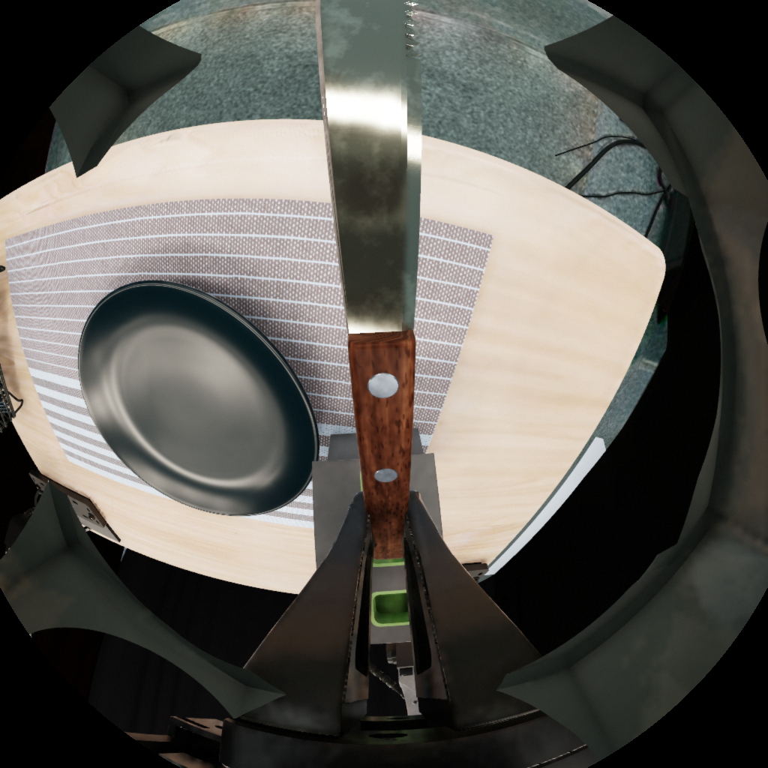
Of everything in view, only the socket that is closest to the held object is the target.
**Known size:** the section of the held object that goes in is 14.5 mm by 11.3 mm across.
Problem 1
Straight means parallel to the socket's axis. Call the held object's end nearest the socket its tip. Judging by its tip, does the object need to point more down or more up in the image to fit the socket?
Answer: up
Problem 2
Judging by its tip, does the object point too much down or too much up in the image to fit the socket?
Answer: down
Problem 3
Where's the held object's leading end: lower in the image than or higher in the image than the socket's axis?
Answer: higher
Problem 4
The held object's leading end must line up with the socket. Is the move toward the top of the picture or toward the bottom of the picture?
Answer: down
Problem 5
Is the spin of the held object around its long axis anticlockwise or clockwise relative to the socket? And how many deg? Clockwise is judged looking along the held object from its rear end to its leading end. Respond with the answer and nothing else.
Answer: 1° clockwise
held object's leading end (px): (388, 549)
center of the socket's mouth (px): (388, 547)
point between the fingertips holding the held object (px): (386, 502)
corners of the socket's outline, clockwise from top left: (367, 532), (407, 529), (410, 561), (369, 564)
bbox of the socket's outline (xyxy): [367, 529, 410, 564]
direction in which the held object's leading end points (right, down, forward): [0.02, 0.80, 0.60]
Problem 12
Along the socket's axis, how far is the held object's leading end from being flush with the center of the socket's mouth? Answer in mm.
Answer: Unclear from nearly end-on: probably 17 to 34 mm. A side view would help.
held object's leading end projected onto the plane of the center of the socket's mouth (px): (388, 543)
